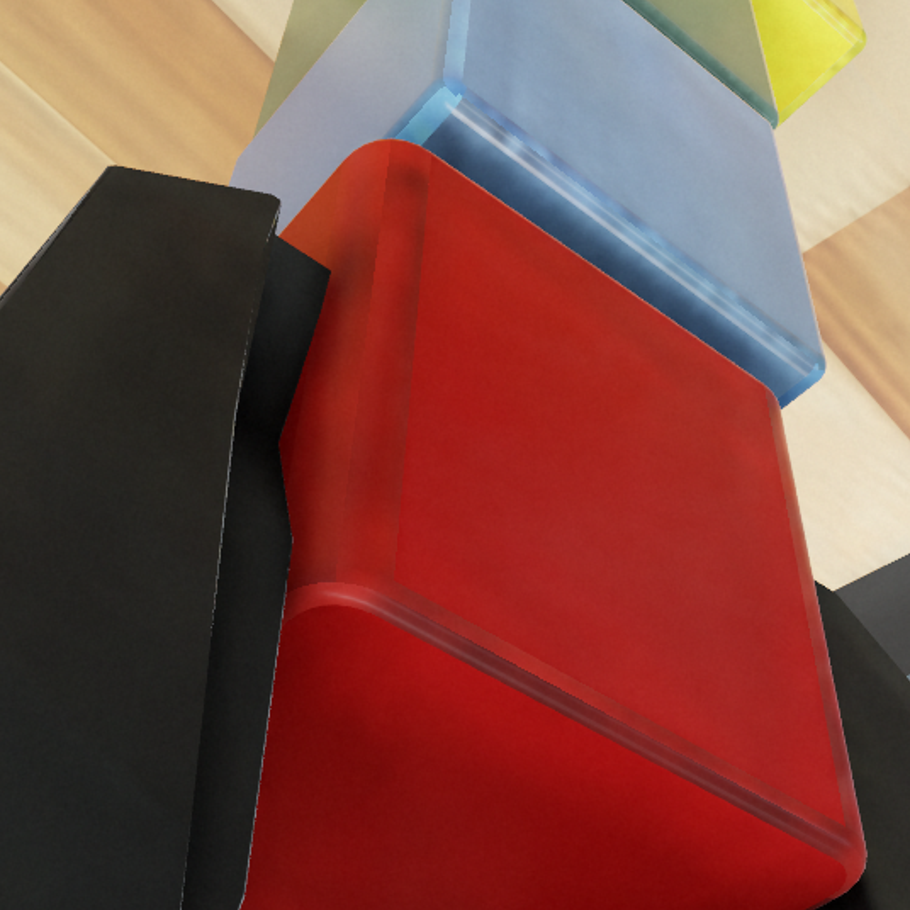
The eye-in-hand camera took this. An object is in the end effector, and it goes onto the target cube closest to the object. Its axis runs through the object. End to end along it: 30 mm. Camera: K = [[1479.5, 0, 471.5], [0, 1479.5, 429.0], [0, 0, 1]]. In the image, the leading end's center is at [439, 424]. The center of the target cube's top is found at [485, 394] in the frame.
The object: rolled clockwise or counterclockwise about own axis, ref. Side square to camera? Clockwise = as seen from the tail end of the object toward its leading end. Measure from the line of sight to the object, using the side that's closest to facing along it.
clockwise
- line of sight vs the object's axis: 41.7°
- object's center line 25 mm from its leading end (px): [414, 791]
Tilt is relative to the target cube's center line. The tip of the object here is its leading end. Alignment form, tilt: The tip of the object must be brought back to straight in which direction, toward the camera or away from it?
The tip must be brought back 1.6° away from the camera.
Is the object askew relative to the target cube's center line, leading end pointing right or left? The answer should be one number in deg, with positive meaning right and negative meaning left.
-0.6
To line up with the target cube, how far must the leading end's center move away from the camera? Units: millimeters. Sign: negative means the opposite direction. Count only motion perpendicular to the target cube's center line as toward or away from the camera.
-0.3
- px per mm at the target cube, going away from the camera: 13.2
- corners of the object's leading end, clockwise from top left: [381, 107], [802, 403], [481, 654], [92, 444]
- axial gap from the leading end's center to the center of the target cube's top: 2.7 mm
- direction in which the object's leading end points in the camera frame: [0.03, -0.67, 0.75]
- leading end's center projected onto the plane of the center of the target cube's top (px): [442, 395]
